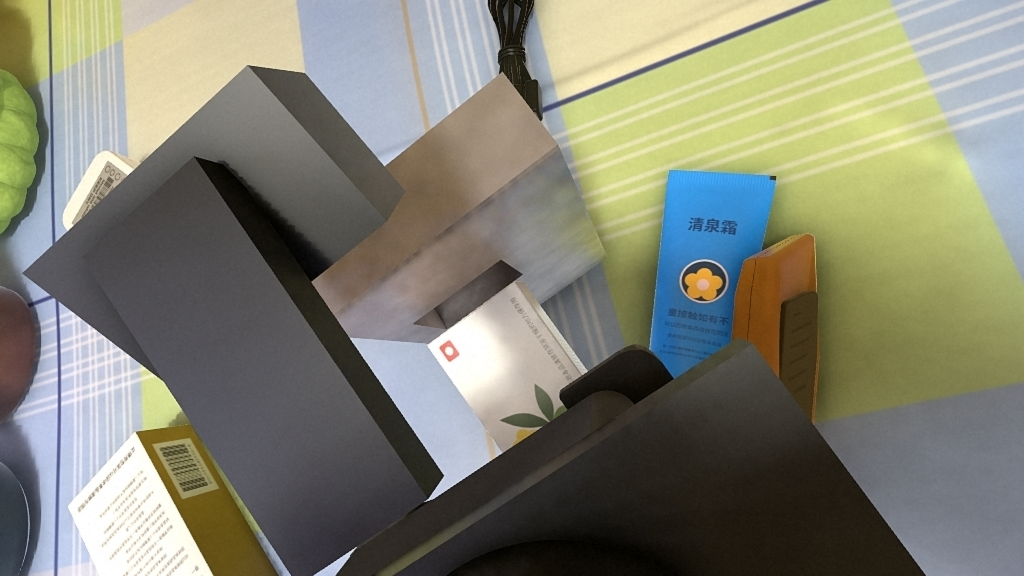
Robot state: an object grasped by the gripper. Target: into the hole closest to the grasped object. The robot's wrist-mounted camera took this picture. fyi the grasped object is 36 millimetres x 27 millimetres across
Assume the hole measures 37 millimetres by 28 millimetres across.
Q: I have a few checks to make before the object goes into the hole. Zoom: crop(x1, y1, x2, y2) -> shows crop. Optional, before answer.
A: crop(290, 160, 570, 440)
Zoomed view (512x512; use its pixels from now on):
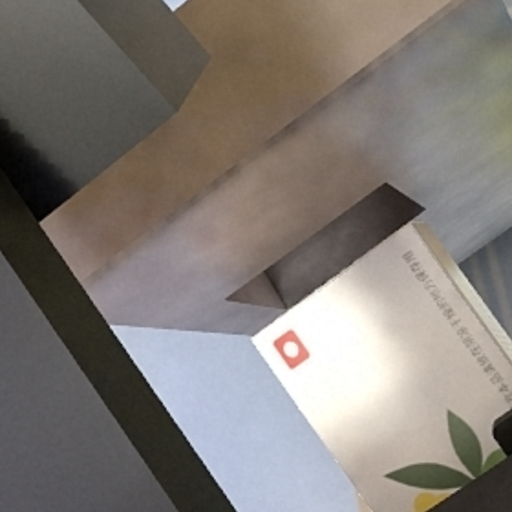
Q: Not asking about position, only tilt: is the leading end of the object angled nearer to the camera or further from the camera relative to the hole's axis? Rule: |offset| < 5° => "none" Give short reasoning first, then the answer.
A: If it were straight, the object would be seen about 74° from end-on
It's seen about 87° from end-on
Its back end leans 87 - 74 = 13° further from the camera, so its leading end points nearer to the camera
So: Nearer
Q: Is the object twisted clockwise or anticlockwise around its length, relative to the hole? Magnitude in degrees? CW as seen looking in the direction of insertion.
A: Clockwise, 3°
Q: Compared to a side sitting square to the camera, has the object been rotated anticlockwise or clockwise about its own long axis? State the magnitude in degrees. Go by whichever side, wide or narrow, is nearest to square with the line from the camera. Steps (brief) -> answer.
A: Across its leading end, its midline runs from (269, 329) to (418, 220)
Square to the camera, that would run from (266, 330) to (418, 221)
So it's rolled about 11° anticlockwise
So: Anticlockwise, 11°
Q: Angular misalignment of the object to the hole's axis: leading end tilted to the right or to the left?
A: Left
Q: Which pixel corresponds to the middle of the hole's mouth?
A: (331, 251)
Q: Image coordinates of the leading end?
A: (343, 275)
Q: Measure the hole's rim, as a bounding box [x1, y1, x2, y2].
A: [223, 181, 426, 309]
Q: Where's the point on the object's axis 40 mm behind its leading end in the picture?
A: (465, 446)
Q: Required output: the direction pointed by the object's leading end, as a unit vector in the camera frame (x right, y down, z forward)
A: [-0.58, -0.81, 0.06]
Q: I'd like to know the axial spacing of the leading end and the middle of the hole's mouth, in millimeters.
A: 5.4 mm
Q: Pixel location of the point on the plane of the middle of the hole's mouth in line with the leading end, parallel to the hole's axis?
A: (329, 252)
